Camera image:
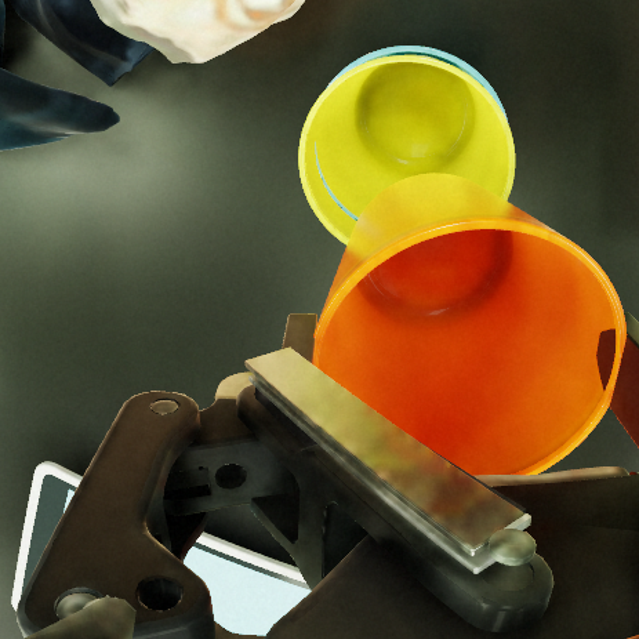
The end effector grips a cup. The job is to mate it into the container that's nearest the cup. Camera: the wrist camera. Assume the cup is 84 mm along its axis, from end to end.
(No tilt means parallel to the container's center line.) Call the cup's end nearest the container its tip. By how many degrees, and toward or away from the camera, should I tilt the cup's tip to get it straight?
4.0 degrees, toward the camera.
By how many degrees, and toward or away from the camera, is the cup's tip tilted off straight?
4.0 degrees, away from the camera.
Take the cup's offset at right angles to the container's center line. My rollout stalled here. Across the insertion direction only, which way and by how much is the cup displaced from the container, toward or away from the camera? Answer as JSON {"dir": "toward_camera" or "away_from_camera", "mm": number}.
{"dir": "away_from_camera", "mm": 26}
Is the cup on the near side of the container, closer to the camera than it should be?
No
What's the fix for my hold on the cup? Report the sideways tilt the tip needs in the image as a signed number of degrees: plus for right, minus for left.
7.9°
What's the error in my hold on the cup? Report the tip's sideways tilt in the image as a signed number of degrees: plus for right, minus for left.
-7.9°
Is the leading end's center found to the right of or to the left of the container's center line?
Right
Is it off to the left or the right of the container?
right
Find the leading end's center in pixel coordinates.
(430, 248)
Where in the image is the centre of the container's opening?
(405, 165)
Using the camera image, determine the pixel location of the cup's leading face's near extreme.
(437, 176)
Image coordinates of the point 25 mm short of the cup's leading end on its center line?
(440, 276)
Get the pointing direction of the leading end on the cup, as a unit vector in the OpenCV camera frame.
[-0.01, -0.28, 0.96]
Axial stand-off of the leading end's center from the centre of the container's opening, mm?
11 mm
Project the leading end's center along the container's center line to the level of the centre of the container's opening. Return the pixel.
(431, 235)
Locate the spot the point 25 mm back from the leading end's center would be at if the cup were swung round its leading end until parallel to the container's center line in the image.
(428, 280)
